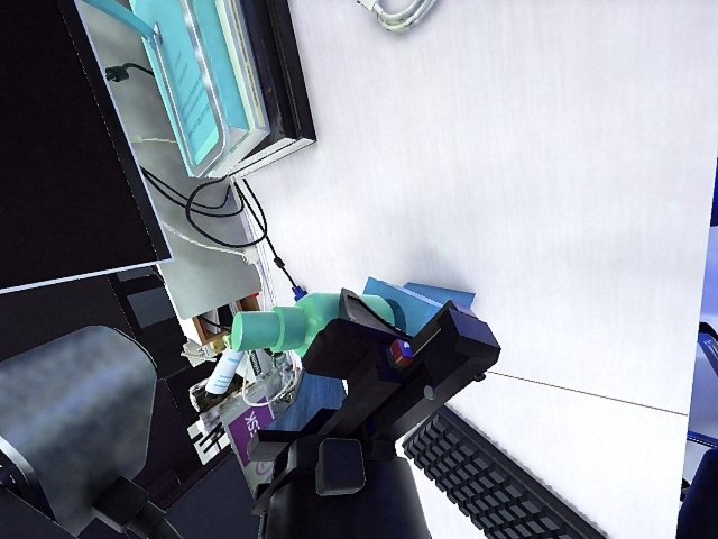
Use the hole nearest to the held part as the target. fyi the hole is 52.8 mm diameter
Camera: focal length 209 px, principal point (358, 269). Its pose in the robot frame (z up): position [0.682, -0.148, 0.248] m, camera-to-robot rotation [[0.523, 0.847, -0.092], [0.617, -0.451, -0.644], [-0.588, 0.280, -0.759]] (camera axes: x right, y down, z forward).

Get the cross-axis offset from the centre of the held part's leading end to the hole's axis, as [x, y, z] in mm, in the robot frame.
[2.4, -1.1, 1.7]
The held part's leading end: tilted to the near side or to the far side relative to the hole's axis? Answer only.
far side
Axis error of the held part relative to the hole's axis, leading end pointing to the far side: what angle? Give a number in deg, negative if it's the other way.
6.5
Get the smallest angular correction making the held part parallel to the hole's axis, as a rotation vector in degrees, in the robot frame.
[2, -11, 1]
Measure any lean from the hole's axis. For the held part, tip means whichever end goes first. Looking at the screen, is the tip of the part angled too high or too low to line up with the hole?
Too high
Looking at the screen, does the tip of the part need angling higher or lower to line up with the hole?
Lower
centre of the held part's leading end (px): (374, 321)
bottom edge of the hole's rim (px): (379, 356)
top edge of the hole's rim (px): (387, 298)
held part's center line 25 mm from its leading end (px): (354, 322)
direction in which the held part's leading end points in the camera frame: [0.72, 0.12, 0.68]
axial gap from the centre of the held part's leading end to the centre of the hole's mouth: 12.1 mm
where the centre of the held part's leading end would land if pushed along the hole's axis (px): (384, 322)
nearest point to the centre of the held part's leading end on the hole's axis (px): (374, 324)
